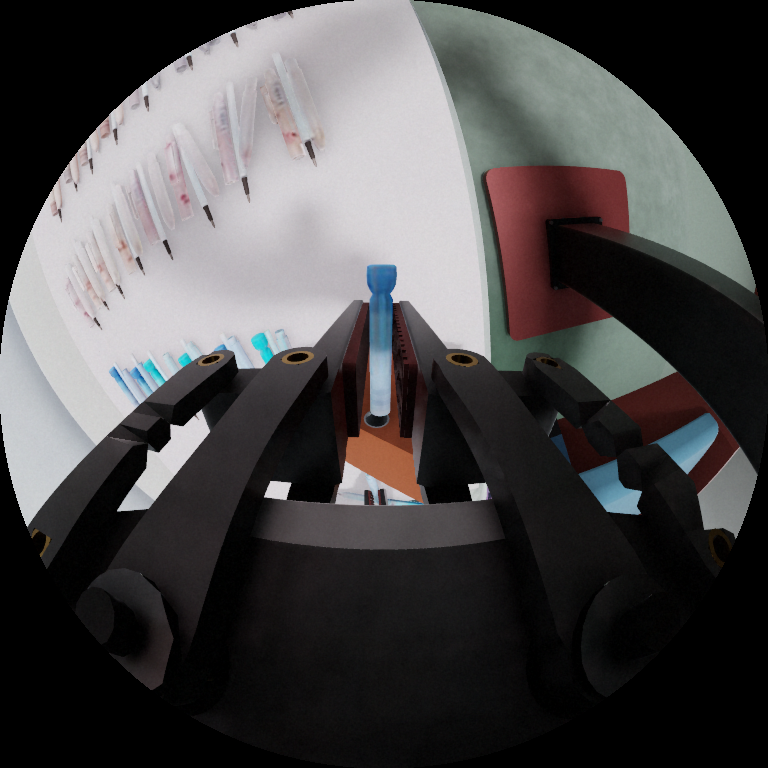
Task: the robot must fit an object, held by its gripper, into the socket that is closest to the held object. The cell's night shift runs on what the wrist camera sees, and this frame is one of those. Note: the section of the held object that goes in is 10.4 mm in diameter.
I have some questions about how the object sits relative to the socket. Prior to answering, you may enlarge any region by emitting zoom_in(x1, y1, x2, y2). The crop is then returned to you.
zoom_in(320, 330, 440, 450)
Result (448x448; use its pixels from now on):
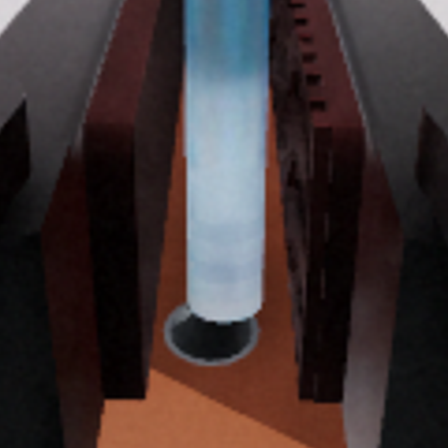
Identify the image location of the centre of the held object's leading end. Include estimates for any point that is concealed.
(224, 302)
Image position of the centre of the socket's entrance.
(211, 330)
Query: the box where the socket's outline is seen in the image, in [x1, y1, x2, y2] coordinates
[170, 302, 252, 360]
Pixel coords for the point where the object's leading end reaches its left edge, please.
(188, 301)
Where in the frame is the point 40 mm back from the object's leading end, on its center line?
(226, 32)
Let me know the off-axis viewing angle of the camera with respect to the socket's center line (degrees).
45°
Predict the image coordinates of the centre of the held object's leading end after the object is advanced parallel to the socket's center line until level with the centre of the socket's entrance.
(224, 313)
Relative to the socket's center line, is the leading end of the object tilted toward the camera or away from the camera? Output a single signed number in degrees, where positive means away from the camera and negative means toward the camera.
-12
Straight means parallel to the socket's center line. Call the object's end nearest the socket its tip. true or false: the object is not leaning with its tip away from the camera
true
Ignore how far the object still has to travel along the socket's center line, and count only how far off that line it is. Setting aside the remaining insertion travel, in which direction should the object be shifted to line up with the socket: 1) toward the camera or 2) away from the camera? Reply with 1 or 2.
1
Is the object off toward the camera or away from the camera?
away from the camera
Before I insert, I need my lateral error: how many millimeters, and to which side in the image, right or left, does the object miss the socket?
1.9 mm, right
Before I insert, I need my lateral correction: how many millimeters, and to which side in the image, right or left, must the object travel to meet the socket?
1.9 mm, left
